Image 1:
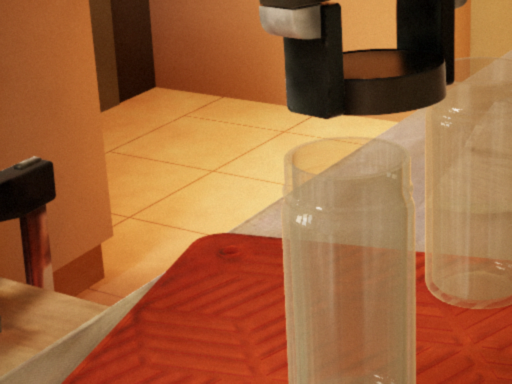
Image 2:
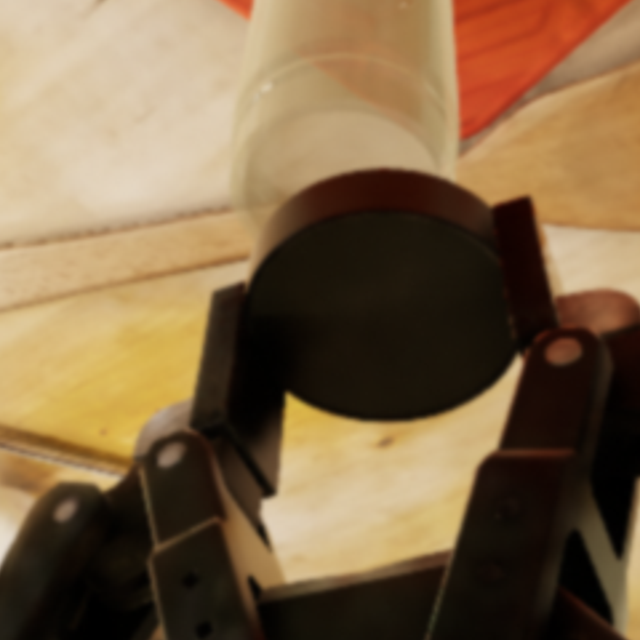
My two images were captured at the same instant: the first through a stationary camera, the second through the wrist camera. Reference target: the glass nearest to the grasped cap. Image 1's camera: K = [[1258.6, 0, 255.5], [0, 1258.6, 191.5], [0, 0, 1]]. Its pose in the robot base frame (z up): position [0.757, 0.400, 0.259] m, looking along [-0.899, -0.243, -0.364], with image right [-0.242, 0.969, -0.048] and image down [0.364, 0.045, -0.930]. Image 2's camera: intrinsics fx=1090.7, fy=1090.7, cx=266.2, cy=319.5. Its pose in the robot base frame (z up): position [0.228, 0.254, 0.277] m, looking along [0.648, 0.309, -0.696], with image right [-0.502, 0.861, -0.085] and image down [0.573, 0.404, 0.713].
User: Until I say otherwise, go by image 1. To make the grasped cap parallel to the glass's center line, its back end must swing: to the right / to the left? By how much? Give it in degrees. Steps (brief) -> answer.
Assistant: Leading end at [372, 97]
10 mm back along its center line: [371, 69]
If it were straight, that would be at [372, 69]
The difference has a component of 1.0 px to the left
At about 2.93 px/mm, that's 1.0 / 2.93 = 0.3 mm
Its back end leans asin(0.3 / 10) = 2° that way, so its leading end points to the right
=> Right, 2°
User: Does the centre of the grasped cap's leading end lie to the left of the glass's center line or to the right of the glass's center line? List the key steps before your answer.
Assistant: Leading end at [372, 97], glass at [346, 156]
Gap along the axis ≈ 21.4 mm
Pushed straight on, it lands at [373, 156]
Its miss has a component of 26.6 px to the right
Scale that way ≈ 2.85 px/mm
Offset = 26.6 / 2.85 = 9.3 mm
=> Right
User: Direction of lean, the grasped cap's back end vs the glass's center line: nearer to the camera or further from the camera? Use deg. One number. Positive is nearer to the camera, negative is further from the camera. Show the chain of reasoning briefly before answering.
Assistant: Leading end at [372, 97]
10 mm back along its center line: [371, 69]
If it were straight, that would be at [372, 69]
The difference has a component of 0.6 px further from the camera
At about 0.81 px/mm, that's 0.6 / 0.81 = 0.7 mm
Its back end leans asin(0.7 / 10) = 4° that way, so its leading end points nearer to the camera
=> -4
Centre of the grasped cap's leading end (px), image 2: [383, 282]
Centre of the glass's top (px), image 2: [341, 193]
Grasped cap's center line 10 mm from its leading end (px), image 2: [382, 317]
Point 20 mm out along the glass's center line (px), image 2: [337, 262]
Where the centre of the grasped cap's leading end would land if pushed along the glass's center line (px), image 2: [384, 208]
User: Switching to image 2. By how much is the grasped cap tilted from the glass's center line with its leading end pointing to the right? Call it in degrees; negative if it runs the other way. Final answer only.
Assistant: 0
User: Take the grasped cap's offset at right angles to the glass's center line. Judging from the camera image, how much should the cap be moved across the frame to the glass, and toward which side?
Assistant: 8.7 mm toward the left
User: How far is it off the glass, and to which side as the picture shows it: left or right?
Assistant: 8.7 mm to the right
